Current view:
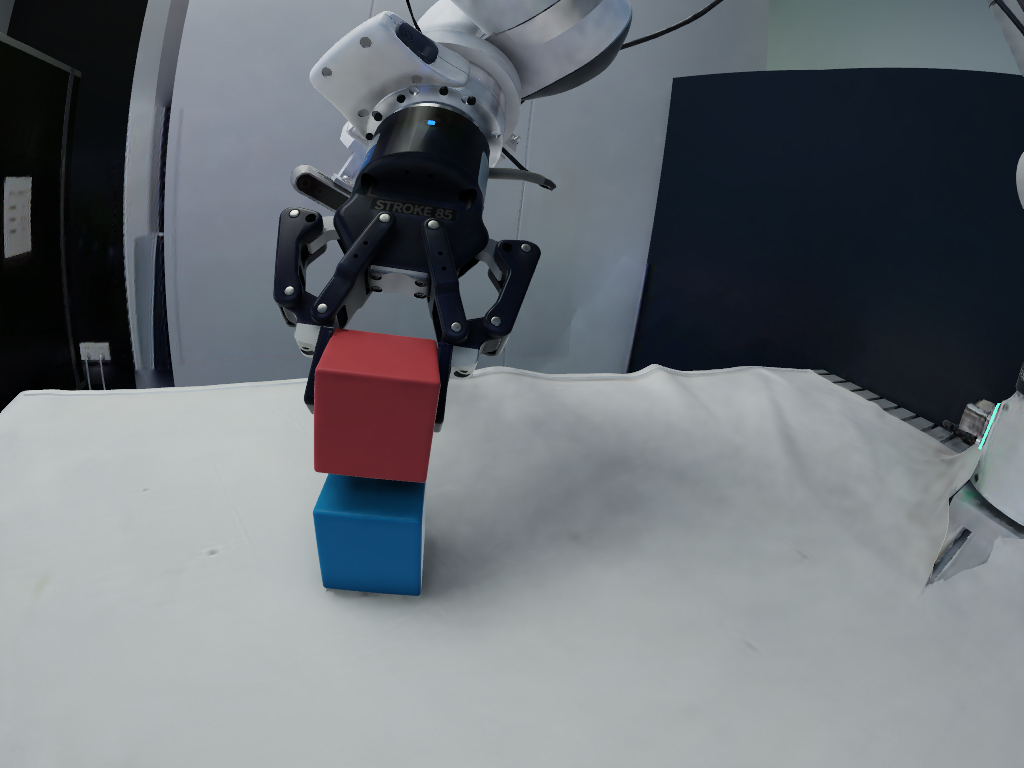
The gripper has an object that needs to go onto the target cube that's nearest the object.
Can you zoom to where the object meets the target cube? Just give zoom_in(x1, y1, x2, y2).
zoom_in(220, 230, 520, 530)
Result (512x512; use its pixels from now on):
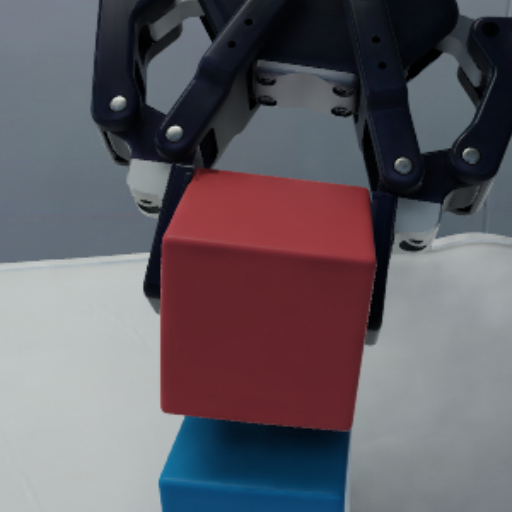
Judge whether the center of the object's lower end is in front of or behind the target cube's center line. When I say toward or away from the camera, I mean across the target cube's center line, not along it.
Behind
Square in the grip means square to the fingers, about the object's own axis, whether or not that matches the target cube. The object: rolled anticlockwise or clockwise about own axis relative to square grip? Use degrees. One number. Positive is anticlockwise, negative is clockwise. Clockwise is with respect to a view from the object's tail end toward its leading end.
5
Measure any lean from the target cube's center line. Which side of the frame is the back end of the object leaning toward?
Right
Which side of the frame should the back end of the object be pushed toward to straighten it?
Left
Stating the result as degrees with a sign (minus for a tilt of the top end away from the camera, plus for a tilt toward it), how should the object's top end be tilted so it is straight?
-5°
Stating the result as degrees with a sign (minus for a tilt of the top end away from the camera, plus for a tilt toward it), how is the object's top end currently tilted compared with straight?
+5°
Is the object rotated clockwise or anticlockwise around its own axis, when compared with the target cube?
Anticlockwise
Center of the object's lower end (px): [261, 373]
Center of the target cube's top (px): [262, 436]
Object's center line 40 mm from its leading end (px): [272, 242]
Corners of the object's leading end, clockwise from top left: [187, 320], [347, 337], [351, 434], [159, 415]
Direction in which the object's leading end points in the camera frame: [-0.20, 0.90, 0.40]
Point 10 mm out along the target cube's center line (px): [261, 405]
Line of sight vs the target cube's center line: 57°
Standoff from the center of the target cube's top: 17.3 mm
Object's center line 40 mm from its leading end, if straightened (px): [262, 237]
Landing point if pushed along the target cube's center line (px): [262, 425]
